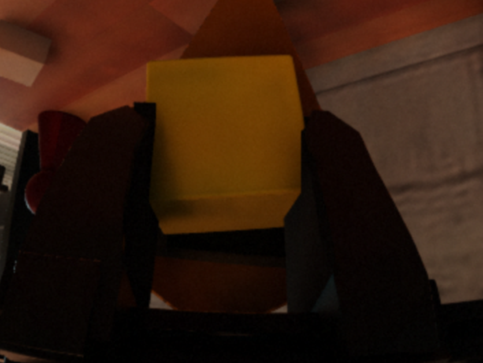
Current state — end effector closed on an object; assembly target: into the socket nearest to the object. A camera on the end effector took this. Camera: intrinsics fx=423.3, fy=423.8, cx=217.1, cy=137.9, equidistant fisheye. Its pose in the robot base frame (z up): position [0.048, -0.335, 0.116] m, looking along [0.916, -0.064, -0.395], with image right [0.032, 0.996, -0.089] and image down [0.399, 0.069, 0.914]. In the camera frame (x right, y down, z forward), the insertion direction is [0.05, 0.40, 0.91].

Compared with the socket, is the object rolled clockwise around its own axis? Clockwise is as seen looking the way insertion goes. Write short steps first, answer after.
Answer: Across its leading end, its midline runs from [161, 176] to [280, 170]
Matched to the socket, that would run from [161, 167] to [280, 179]
So it's rolled about 10° counterclockwise
=> no
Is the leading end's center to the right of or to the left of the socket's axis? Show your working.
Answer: Leading end at [221, 173], socket at [228, 186]
Gap along the axis ≈ 3.6 mm
Pushed straight in, it lands at [221, 178]
Its miss has a component of 6.1 px left
Scale that way ≈ 3.97 px/mm
Offset = 6.1 / 3.97 = 1.5 mm
=> left
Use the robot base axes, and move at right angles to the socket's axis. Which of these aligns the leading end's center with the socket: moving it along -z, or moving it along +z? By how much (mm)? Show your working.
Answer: Move right ≈ 1.5 mm, along [-0.02, 0.98, -0.19]
Move to the far side ≈ -2.3 mm, along [0.00, -0.19, -0.98]
z: 1.5 × -0.19 + -2.3 × -0.98 = 2.0 mm
=> +z, 2.0 mm
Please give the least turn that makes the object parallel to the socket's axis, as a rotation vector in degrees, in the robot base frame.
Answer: [0, 1, 4]
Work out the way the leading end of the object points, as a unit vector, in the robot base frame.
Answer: [1.00, -0.05, 0.02]
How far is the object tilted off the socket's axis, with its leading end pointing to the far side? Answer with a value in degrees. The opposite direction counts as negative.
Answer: 0
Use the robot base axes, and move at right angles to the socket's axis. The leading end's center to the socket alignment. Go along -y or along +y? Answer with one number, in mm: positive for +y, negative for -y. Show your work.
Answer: Move right ≈ 1.5 mm, along [-0.02, 0.98, -0.19]
Move to the far side ≈ -2.3 mm, along [0.00, -0.19, -0.98]
y: 1.5 × 0.98 + -2.3 × -0.19 = 1.9 mm
=> 1.9
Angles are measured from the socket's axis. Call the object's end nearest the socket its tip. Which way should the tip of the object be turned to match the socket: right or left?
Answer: Right
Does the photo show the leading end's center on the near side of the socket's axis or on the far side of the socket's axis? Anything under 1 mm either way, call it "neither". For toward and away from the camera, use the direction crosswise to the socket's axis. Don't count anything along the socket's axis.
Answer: far side
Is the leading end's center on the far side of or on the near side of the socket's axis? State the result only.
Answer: far side
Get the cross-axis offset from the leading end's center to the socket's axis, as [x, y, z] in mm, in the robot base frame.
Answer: [0.0, 2.0, 2.0]
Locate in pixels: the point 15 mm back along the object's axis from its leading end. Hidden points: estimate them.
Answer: [223, 150]
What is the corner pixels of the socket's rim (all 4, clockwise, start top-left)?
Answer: [171, 121], [298, 130], [293, 257], [152, 245]
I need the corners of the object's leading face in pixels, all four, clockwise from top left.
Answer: [160, 123], [273, 118], [287, 227], [162, 234]
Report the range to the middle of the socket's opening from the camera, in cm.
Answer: 10.6 cm
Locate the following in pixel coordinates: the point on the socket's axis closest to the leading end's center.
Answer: [228, 182]
